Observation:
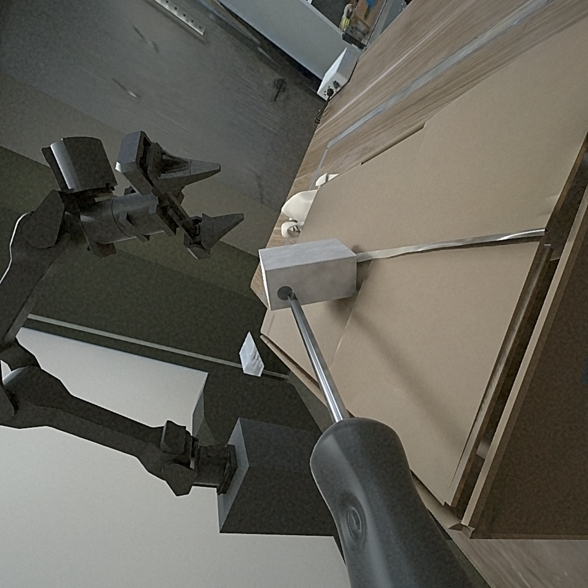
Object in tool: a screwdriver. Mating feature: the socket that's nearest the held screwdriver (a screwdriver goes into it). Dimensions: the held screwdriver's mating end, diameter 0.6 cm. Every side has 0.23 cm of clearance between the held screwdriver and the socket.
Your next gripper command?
Shift the screwdriver 3.2 mm left. Then guide it straight in.

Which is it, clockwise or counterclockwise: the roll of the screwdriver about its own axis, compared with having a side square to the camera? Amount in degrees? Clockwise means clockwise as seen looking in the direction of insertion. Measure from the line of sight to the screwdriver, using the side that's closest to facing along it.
Hard to tell from this view: somewhere between 24° clockwise and 6° counterclockwise. A closer look or another angle would help.

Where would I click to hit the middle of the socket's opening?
(285, 293)

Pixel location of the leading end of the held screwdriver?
(290, 293)

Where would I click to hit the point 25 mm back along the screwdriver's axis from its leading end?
(298, 313)

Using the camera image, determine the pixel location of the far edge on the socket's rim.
(287, 299)

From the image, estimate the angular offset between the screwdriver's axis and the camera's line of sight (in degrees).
28

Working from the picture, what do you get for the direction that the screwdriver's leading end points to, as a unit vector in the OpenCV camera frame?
[-0.19, -0.44, 0.88]

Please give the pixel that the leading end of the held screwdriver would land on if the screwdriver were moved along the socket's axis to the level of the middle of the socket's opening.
(289, 291)
